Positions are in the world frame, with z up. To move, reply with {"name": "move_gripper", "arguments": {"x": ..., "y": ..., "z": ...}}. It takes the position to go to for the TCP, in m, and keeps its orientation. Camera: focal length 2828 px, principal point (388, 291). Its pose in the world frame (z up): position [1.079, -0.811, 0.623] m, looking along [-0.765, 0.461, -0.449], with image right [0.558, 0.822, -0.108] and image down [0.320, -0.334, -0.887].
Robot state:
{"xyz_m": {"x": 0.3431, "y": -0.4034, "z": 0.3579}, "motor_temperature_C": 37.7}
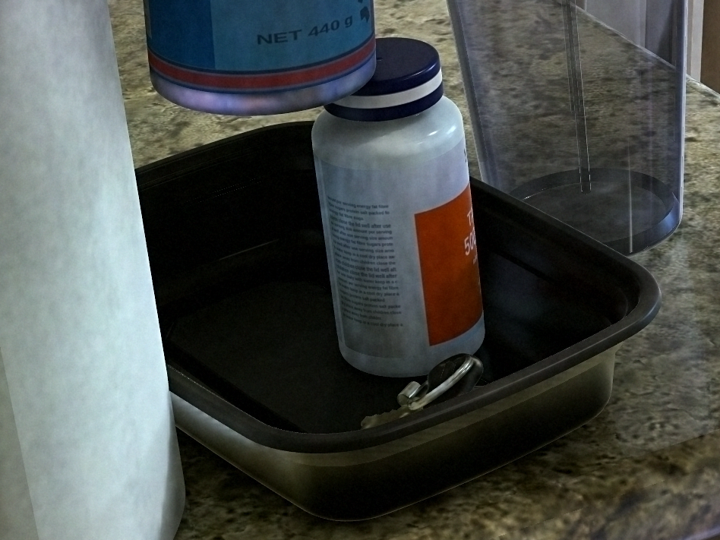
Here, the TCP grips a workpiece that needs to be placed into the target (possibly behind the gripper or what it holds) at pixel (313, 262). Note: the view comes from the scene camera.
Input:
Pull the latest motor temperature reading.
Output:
37.7 C

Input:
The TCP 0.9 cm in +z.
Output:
{"name": "move_gripper", "arguments": {"x": 0.3431, "y": -0.4034, "z": 0.3669}}
